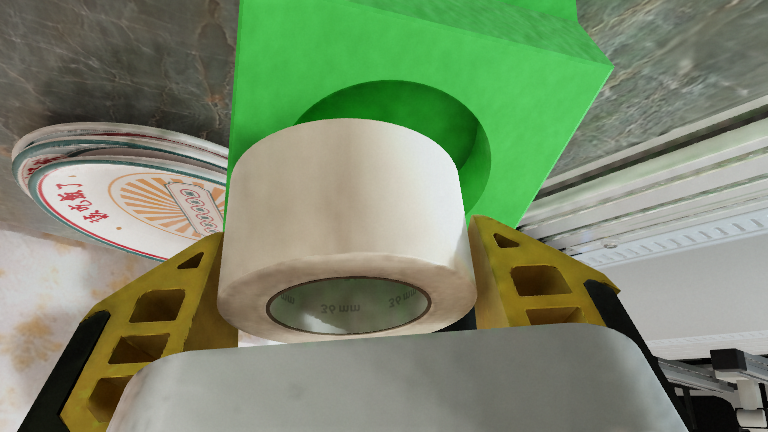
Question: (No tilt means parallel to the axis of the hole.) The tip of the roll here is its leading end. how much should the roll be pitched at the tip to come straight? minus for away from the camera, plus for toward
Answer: -16°
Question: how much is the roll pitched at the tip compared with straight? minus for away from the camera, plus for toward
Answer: +16°
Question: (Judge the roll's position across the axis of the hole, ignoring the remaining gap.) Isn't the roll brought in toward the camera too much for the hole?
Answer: Yes
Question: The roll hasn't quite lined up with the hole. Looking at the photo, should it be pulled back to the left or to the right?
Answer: It should be pulled back to the right.
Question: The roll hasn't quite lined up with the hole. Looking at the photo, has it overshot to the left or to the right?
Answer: It has overshot to the left.
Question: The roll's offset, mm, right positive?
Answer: -12 mm
